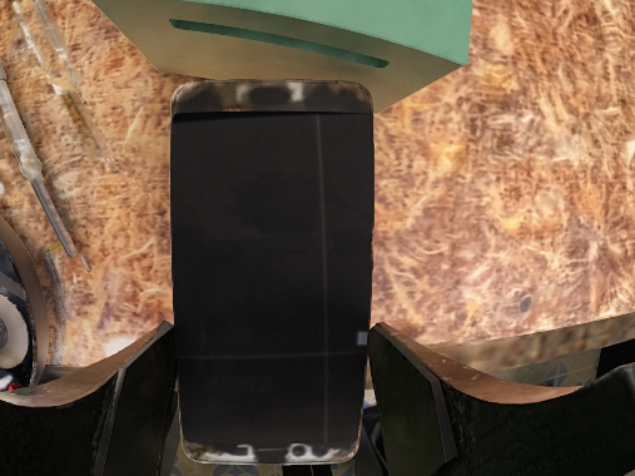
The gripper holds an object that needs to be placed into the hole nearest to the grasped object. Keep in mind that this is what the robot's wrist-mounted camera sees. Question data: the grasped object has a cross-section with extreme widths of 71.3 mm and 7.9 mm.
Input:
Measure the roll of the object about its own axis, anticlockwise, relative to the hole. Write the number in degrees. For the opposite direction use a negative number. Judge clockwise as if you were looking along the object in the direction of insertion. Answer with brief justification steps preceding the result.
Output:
Across its leading end, its midline runs from (182, 83) to (361, 83)
Matched to the hole, that would run from (182, 82) to (360, 84)
So it's rolled about 1° anticlockwise
Answer: 1
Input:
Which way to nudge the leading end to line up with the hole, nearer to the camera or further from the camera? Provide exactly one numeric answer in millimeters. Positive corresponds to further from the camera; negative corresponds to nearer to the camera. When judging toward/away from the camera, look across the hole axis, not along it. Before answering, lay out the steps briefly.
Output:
Leading end at (272, 81), hole at (279, 40)
Gap along the axis ≈ 10.5 mm
Pushed straight in, it lands at (277, 54)
Its miss has a component of 13.9 px further from the camera
Scale that way ≈ 0.93 px/mm
Offset = 13.9 / 0.93 = 14.9 mm
Answer: -14.9
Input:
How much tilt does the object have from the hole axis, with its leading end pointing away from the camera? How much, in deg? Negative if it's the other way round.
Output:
3
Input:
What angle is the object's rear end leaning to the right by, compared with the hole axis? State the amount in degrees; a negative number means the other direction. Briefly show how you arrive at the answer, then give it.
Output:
Leading end at (272, 81)
50 mm back along its center line: (272, 221)
If it were straight, that would be at (244, 218)
The difference has a component of 28.0 px to the right
At about 2.86 px/mm, that's 28.0 / 2.86 = 9.8 mm
Its rear end leans asin(9.8 / 50) = 11° that way, so its leading end points to the left
Answer: 11
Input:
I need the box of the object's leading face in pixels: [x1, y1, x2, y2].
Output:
[180, 78, 361, 85]
